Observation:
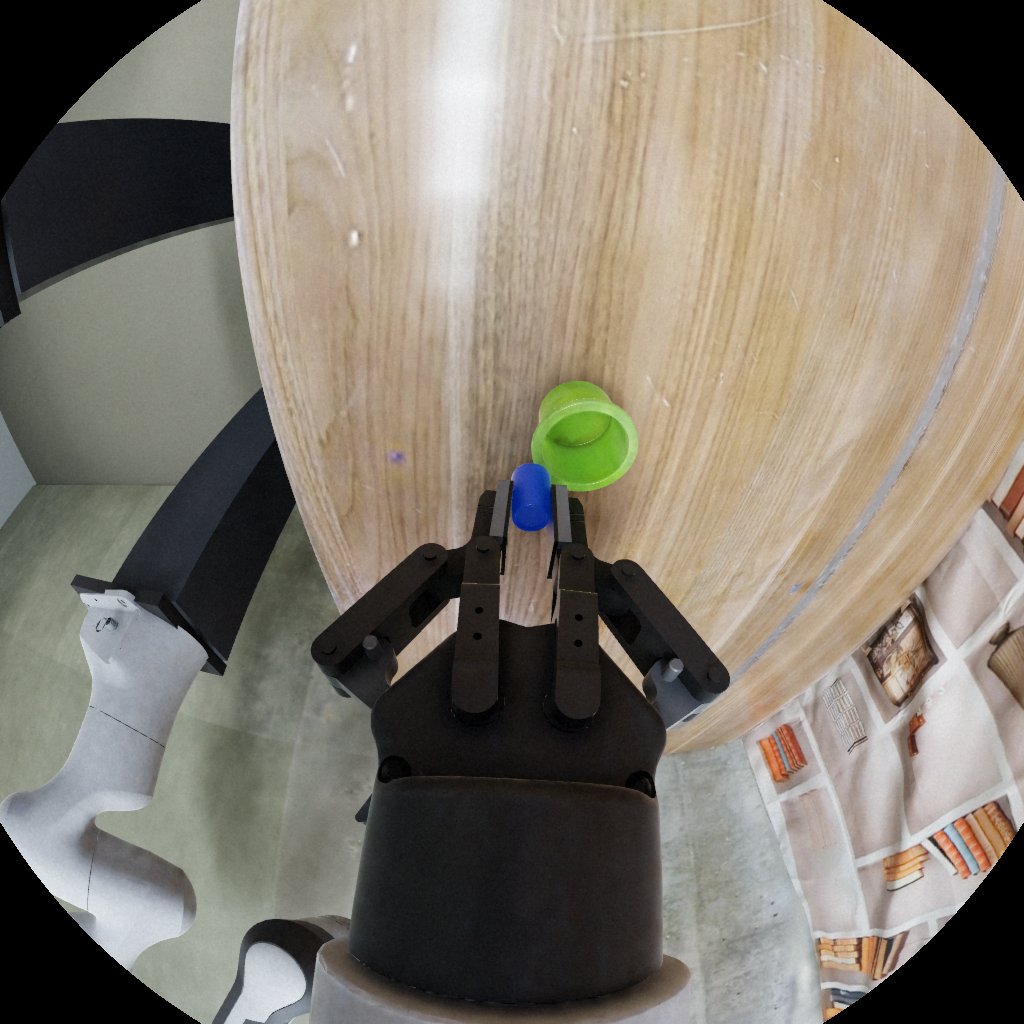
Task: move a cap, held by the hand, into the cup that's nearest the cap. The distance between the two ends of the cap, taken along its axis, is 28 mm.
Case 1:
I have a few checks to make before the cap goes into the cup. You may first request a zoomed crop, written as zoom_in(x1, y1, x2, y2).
zoom_in(370, 310, 690, 630)
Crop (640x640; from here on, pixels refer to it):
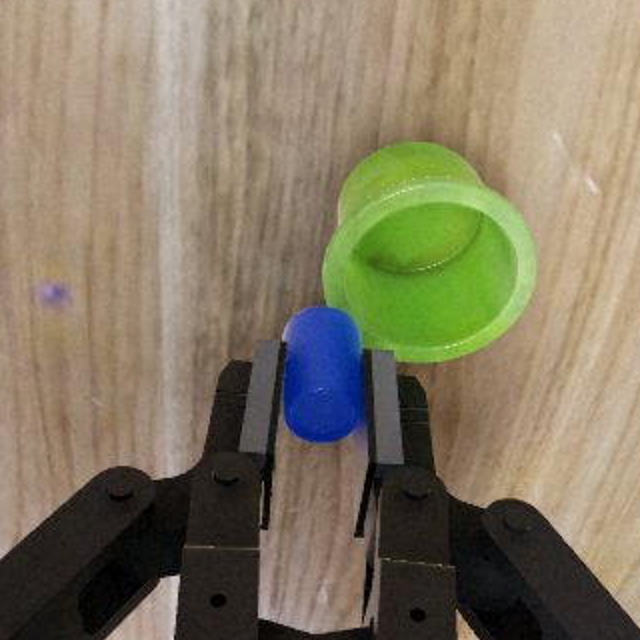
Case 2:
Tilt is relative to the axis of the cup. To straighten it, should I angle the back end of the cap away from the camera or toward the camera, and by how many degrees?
Away from the camera, 2 degrees
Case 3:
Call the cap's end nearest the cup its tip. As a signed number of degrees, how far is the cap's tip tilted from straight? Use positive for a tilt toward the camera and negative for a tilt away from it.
-2°
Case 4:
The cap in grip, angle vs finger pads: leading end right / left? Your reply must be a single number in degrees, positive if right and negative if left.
-1
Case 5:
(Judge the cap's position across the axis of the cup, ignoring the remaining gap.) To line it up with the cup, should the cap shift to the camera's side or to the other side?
the camera's side
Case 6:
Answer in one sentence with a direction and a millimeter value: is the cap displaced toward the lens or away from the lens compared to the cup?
It is displaced 6.1 mm away from the lens.
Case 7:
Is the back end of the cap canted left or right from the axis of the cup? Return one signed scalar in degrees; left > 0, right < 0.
3
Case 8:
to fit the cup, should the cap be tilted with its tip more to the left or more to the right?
left
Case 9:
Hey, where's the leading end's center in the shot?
(322, 337)
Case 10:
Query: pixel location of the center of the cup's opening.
(432, 280)
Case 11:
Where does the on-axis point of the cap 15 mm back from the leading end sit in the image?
(321, 378)
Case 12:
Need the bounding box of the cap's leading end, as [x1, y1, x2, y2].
[282, 305, 361, 368]
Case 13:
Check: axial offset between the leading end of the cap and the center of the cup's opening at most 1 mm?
No
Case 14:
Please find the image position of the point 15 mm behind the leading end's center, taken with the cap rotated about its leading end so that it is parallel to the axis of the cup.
(325, 379)
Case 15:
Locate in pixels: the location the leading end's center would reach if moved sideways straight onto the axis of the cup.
(436, 296)
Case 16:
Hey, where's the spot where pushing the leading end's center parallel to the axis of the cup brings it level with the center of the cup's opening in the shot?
(320, 320)
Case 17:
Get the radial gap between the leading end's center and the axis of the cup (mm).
28.7
